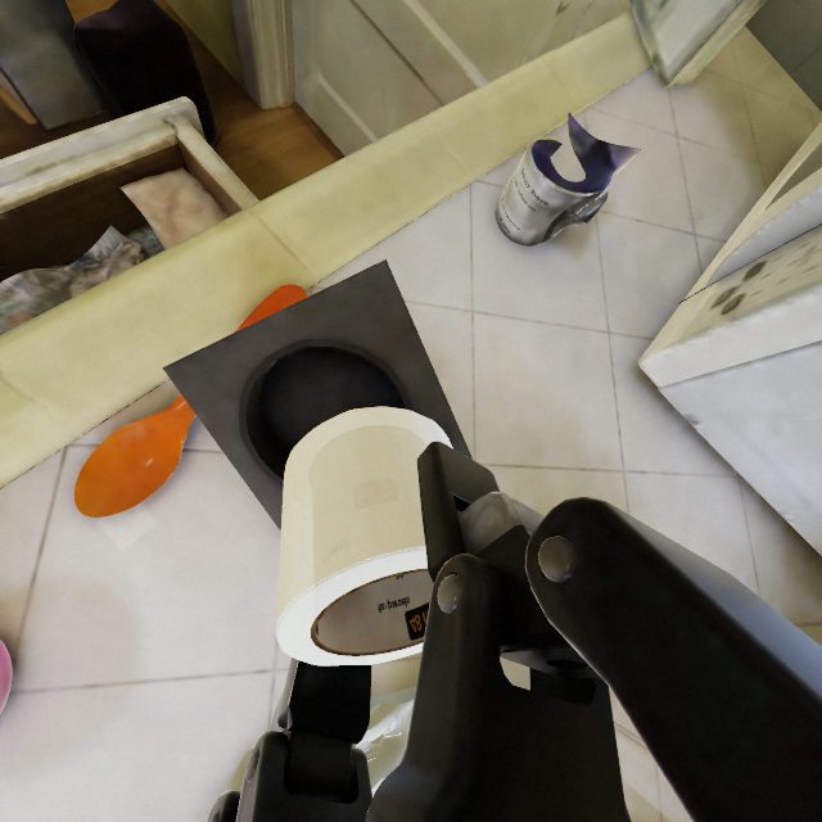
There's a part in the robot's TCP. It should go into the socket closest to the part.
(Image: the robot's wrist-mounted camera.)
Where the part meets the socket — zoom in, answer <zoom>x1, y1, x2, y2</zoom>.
<zoom>120, 290, 550, 720</zoom>
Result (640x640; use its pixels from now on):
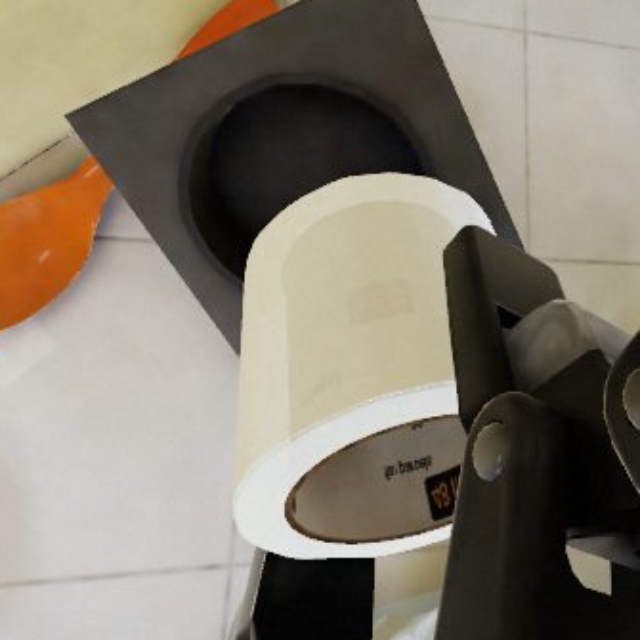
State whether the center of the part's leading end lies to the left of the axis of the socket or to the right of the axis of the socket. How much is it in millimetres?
19.1 mm right
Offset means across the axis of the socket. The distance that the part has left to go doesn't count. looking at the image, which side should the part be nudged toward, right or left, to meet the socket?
left
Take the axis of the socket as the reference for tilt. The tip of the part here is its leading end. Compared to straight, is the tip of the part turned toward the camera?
Yes
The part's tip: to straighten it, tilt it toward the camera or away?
Away, by 15°.
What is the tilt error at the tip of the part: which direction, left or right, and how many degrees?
Left, 14°
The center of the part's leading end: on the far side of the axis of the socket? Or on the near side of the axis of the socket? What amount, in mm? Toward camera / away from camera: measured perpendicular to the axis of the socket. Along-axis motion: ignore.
7.1 mm to the far side
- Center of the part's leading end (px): [376, 271]
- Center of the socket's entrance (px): [310, 200]
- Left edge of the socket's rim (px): [187, 176]
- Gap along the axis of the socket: 16.6 mm
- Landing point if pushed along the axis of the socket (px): [378, 239]
